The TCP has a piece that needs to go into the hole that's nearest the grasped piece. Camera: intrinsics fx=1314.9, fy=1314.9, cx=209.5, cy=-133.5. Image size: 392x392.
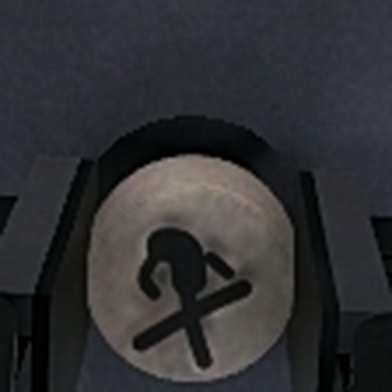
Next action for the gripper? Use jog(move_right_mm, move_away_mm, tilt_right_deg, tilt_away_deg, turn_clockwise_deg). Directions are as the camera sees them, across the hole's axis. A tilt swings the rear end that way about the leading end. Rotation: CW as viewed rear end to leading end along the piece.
jog(-0.3, 3.2, -1, 4, 0)
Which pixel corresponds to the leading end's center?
(193, 246)
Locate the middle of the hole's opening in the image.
(192, 224)
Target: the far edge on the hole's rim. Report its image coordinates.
(182, 327)
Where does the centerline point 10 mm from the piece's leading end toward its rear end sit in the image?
(190, 284)
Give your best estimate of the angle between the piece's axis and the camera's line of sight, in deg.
24°
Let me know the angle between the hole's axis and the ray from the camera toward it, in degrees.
28°
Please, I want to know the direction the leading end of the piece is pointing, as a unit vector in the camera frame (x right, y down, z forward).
[0.02, -0.14, 0.99]
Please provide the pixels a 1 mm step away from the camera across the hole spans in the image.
7.1
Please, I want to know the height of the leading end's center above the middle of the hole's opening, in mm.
11.5 mm
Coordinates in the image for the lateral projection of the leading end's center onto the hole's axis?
(188, 270)
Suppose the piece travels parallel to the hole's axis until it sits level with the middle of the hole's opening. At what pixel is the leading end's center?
(197, 201)
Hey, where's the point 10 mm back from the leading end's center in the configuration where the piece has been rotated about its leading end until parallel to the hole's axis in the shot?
(188, 290)
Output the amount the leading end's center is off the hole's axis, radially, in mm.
3.2 mm
